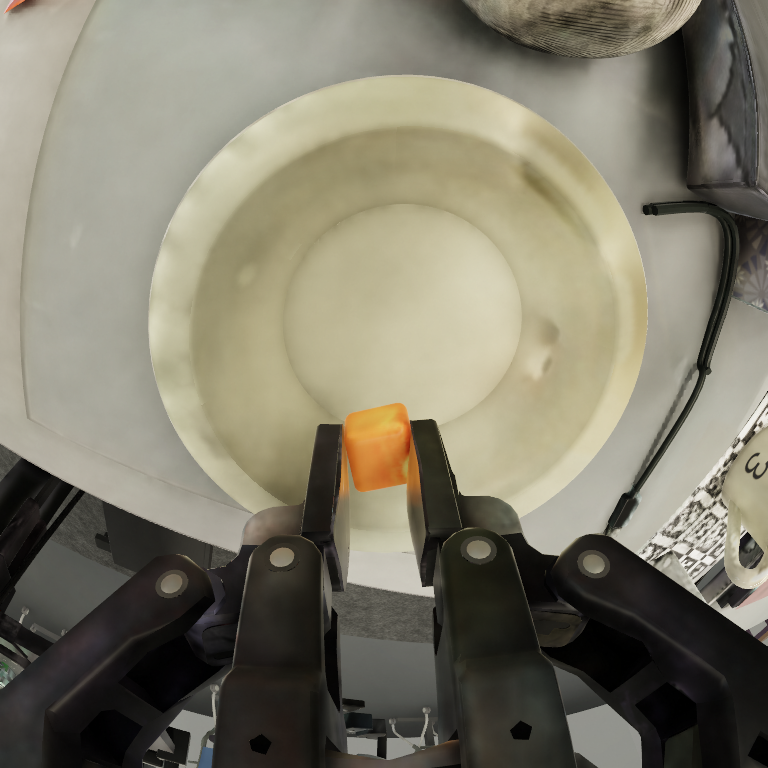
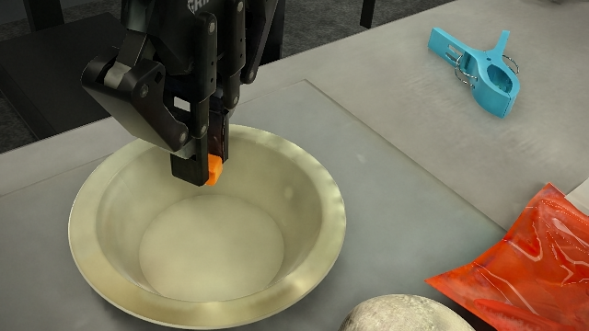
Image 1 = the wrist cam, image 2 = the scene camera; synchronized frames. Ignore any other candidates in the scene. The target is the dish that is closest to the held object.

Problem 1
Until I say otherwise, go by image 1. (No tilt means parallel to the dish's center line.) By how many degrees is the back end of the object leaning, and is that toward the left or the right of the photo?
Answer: 2.1°, toward the left.
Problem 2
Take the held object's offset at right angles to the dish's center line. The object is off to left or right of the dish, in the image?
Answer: Left
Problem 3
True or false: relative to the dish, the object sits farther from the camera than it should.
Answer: True
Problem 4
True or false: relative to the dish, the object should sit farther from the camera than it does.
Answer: False
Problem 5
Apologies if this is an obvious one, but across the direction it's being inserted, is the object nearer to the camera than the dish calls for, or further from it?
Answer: further
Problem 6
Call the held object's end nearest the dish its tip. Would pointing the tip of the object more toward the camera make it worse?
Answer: Yes
